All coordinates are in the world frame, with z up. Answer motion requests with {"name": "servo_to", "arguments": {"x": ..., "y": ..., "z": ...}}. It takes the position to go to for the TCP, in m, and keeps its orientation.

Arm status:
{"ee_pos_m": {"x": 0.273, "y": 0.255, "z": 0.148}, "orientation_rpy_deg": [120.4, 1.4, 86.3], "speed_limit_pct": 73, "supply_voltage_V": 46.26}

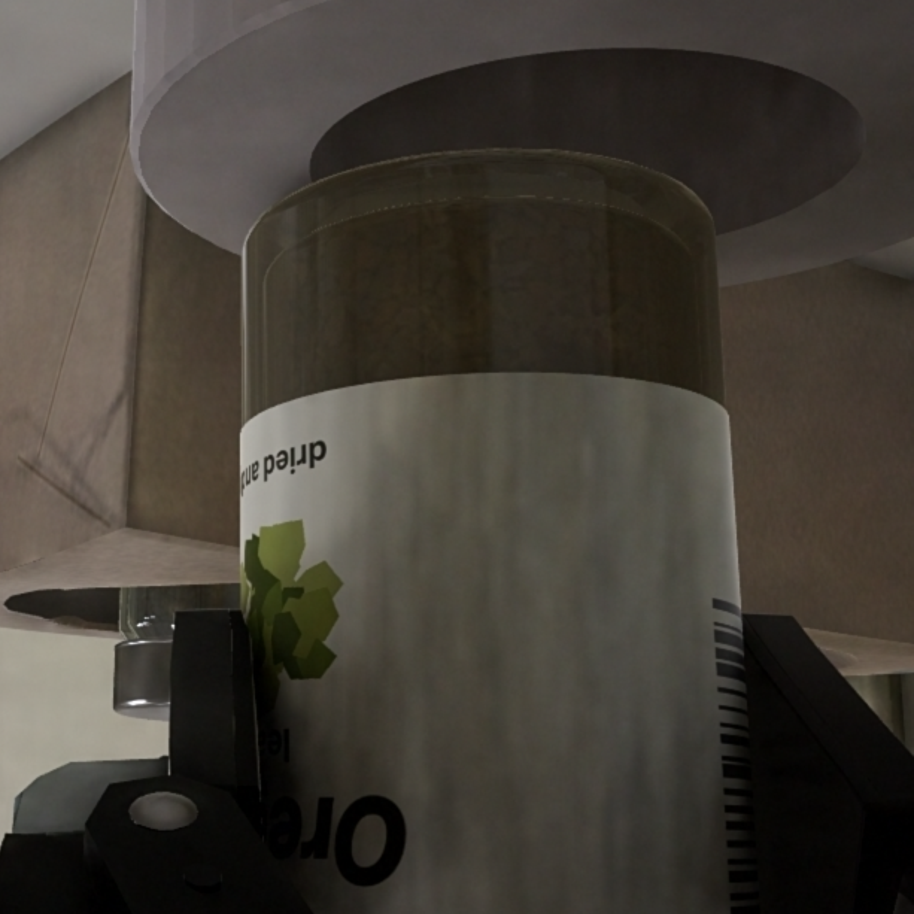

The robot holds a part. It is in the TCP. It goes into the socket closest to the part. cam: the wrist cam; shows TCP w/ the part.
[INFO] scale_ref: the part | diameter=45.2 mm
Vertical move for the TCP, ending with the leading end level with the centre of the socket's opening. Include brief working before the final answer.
Now at {"x": 0.273, "y": 0.255, "z": 0.148}
Move by {"x": 0.000, "y": 0.000, "z": -0.002}
x: 0.273 + 0.000 = 0.273
y: 0.255 + 0.000 = 0.255
z: 0.148 - 0.002 = 0.146
Final answer: {"name": "servo_to", "arguments": {"x": 0.273, "y": 0.255, "z": 0.146}}
